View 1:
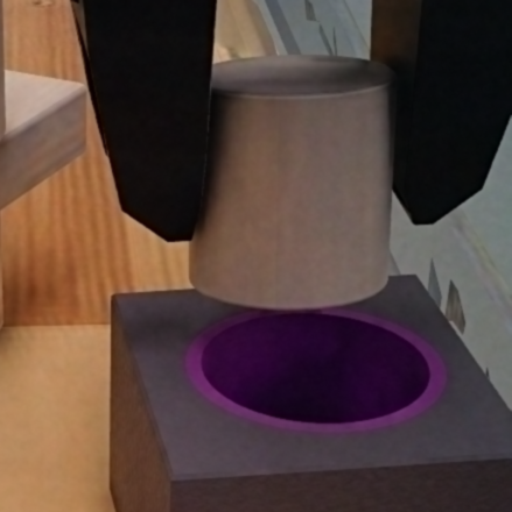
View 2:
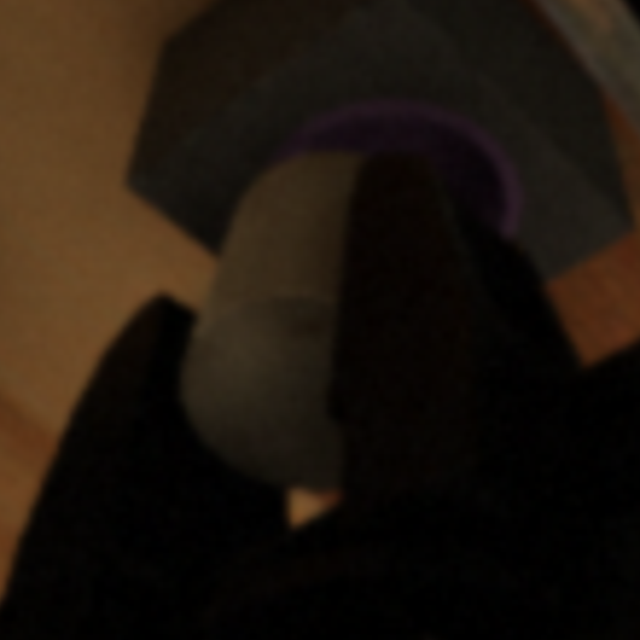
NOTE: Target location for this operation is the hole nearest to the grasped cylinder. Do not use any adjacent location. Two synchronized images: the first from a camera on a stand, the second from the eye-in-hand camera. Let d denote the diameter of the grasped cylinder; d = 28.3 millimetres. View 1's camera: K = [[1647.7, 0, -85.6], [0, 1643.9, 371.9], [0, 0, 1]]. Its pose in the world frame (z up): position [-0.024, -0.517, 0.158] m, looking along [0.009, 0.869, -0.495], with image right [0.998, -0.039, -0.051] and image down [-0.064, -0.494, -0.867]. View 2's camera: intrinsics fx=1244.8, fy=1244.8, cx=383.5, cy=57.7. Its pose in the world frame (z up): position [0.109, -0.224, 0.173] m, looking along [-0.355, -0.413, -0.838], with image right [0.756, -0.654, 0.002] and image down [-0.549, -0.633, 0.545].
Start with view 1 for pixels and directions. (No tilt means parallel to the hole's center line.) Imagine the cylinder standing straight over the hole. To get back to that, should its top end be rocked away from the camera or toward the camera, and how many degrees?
Toward the camera, 8 degrees.
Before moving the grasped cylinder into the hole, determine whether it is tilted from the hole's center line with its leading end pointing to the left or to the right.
right
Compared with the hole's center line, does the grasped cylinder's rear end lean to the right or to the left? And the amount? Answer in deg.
left, 2°
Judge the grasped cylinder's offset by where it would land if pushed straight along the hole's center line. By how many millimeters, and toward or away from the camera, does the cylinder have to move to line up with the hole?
5.7 mm toward the camera.
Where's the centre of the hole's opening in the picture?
(313, 365)
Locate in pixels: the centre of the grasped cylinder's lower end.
(287, 279)
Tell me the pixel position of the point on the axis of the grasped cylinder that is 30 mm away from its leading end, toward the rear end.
(291, 75)
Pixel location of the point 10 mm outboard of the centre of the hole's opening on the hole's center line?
(318, 304)
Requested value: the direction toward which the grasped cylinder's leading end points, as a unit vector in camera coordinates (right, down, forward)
[0.06, 0.93, 0.36]
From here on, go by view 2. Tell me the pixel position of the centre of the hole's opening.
(390, 207)
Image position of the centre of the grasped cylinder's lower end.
(340, 241)
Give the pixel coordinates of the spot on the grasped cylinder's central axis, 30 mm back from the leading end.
(305, 398)
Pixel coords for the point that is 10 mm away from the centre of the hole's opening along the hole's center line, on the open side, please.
(390, 255)
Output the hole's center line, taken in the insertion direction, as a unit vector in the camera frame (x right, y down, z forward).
[0.00, -0.55, 0.84]
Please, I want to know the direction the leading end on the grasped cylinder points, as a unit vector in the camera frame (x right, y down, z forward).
[0.10, -0.45, 0.89]
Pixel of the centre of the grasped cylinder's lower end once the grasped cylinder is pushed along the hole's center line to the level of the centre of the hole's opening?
(342, 189)
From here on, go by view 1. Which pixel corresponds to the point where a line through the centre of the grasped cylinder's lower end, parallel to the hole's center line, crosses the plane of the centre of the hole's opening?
(282, 344)
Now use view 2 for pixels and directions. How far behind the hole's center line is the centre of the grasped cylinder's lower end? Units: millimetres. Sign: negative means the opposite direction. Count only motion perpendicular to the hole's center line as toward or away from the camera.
-3.0
